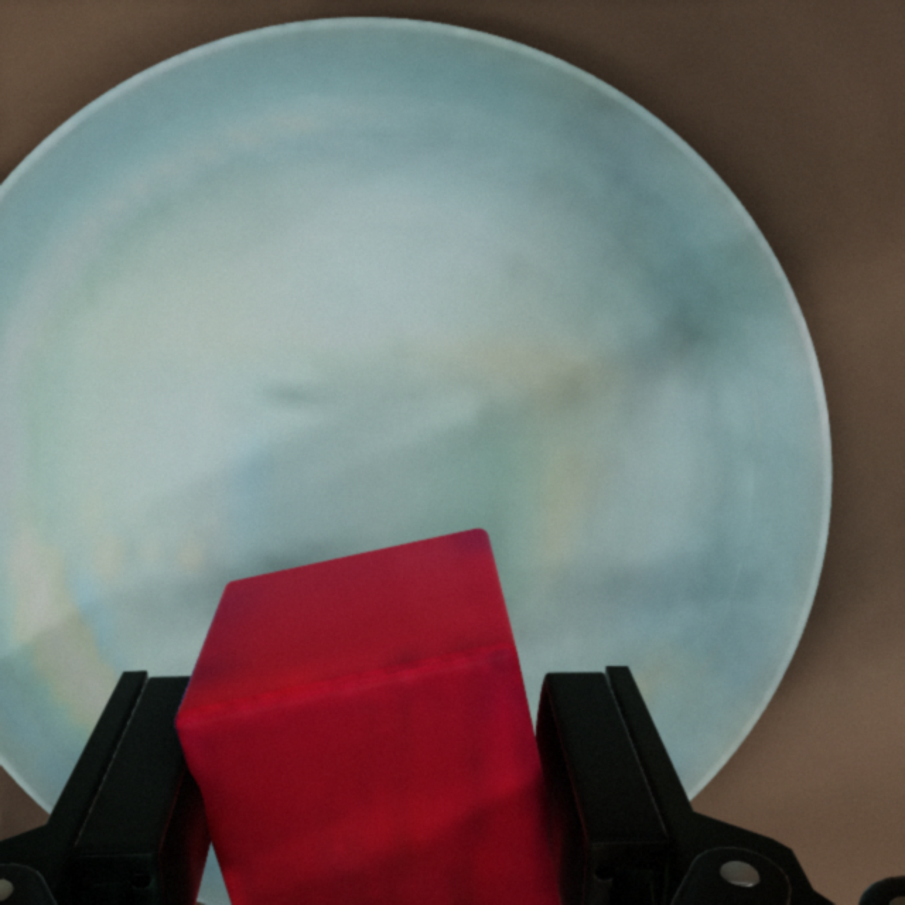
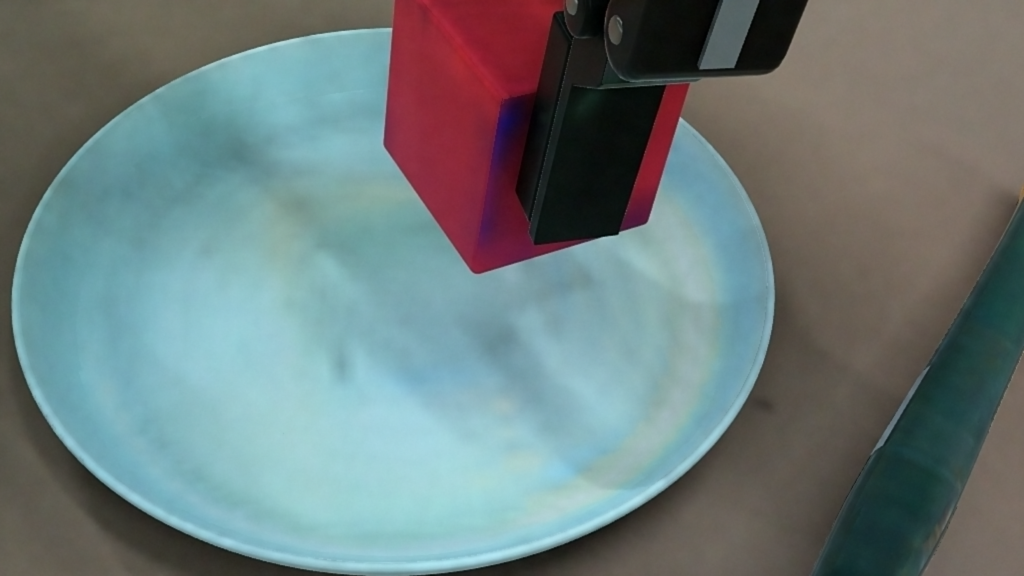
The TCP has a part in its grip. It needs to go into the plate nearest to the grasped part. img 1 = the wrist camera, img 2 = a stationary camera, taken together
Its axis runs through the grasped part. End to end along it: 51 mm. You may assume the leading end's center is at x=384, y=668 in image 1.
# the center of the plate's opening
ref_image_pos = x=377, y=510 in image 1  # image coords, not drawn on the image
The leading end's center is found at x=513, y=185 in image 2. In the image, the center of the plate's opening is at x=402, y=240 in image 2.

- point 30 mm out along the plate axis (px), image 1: x=377, y=553
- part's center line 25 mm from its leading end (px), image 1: x=382, y=737
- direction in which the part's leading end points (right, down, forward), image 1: [-0.05, -0.27, 0.96]
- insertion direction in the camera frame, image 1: [-0.07, -0.18, 0.98]
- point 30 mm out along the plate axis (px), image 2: x=400, y=145
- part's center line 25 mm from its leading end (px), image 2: x=528, y=104
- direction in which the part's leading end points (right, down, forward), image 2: [-0.14, 0.69, 0.71]
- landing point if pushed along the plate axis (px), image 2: x=511, y=218
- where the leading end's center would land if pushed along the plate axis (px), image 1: x=383, y=647
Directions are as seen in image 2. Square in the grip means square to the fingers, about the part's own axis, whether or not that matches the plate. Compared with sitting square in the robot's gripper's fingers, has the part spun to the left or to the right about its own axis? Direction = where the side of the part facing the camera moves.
right
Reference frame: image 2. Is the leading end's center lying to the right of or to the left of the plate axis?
right
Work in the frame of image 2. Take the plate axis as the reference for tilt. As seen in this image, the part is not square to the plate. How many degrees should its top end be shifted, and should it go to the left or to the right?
5 degrees, to the left
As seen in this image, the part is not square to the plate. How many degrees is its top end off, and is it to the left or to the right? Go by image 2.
5 degrees, to the right
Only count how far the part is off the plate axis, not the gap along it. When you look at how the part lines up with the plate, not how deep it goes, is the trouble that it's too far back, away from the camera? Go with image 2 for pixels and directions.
Yes
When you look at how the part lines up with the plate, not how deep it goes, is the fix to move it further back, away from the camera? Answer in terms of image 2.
No
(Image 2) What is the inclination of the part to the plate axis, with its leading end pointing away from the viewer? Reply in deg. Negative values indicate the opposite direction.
0
